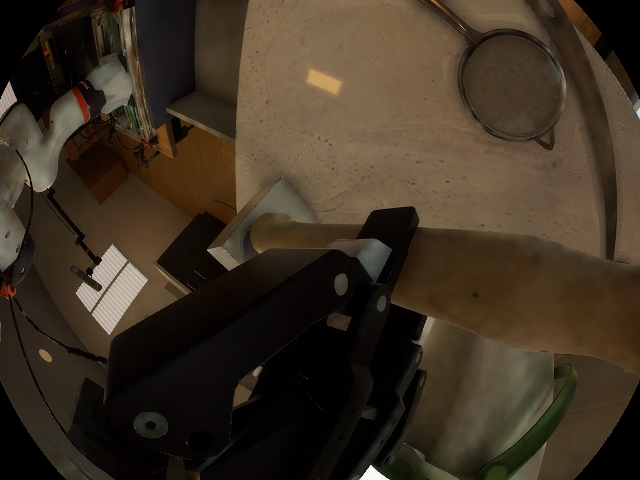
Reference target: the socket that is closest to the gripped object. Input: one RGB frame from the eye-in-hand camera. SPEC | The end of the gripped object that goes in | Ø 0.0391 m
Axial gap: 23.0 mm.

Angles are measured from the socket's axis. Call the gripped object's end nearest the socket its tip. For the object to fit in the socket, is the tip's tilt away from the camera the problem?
Yes

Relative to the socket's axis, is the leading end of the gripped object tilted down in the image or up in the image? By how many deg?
up, 11.2°
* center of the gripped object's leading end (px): (269, 234)
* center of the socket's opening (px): (261, 246)
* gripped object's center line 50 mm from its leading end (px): (298, 240)
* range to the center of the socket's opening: 23.8 cm
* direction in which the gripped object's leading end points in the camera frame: [-0.59, -0.12, 0.80]
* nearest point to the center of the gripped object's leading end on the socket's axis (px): (273, 244)
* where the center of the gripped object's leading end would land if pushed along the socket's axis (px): (257, 236)
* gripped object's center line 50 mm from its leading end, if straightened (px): (305, 225)
